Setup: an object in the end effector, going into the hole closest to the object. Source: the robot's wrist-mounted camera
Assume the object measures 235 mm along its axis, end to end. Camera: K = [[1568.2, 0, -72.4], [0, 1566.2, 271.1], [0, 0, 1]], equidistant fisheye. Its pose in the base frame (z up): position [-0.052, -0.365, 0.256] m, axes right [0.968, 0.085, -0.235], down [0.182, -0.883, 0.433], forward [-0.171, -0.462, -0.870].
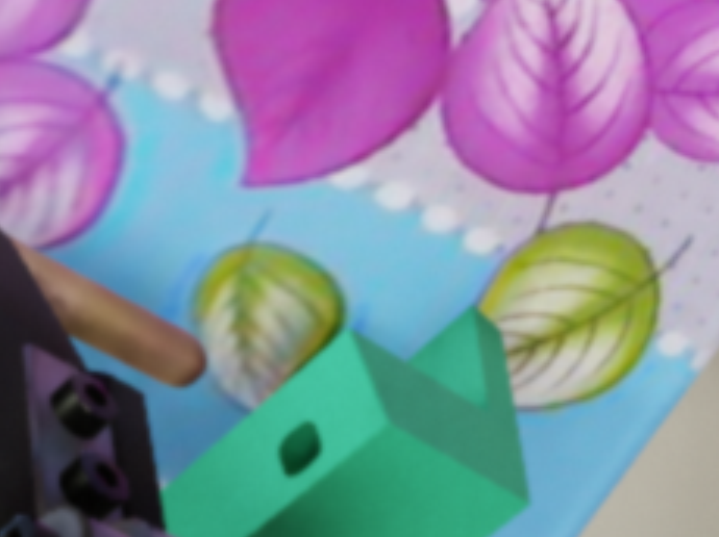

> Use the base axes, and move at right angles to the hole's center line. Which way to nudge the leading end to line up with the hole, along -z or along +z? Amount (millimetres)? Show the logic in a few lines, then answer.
Move down in the image ≈ 3.0 mm, along [-0.30, -0.83, 0.48]
Move farther from the camera ≈ 9.7 mm, along [-0.58, -0.24, -0.78]
z: 3.0 × 0.48 + 9.7 × -0.78 = -6.1 mm
Answer: -z, 6.1 mm
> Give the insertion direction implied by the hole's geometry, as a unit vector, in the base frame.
[0.76, -0.51, -0.41]
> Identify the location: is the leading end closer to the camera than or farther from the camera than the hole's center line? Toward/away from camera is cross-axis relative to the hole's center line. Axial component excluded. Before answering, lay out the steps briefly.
Leading end at [197, 369], hole at [299, 448]
Gap along the axis ≈ 30.8 mm
Pushed straight in, it lands at [350, 451]
Its miss has a component of 46.5 px closer to the camera
Scale that way ≈ 4.8 px/mm
Offset = 46.5 / 4.8 = 9.7 mm
Answer: Closer
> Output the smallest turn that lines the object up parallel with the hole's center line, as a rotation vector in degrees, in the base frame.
[0, 1, -1]
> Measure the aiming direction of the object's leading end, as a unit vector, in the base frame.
[0.78, -0.49, -0.39]
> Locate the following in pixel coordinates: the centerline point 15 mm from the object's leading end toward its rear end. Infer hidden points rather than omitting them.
[109, 322]
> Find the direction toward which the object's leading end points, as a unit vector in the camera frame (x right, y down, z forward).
[0.80, 0.41, 0.44]
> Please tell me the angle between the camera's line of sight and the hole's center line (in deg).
48°
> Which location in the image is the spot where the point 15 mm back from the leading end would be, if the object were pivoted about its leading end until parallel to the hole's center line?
[111, 322]
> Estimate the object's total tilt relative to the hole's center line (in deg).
1°
